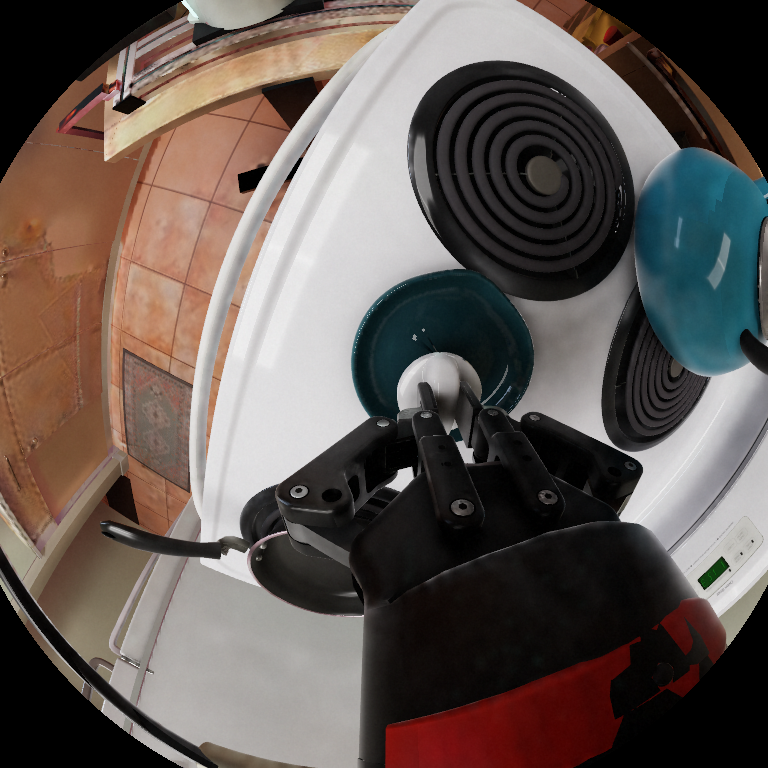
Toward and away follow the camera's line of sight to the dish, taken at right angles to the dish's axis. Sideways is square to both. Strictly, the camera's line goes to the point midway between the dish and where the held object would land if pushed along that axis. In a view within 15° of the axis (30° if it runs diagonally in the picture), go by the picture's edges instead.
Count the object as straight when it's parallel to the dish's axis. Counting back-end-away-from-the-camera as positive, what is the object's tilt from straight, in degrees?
-3 degrees
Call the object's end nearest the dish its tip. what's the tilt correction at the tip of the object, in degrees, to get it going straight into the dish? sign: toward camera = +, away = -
+3°
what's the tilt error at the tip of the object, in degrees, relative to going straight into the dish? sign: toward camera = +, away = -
-3°
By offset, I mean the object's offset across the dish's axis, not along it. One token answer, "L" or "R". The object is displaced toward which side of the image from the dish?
L
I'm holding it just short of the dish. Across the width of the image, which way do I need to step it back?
To the right.
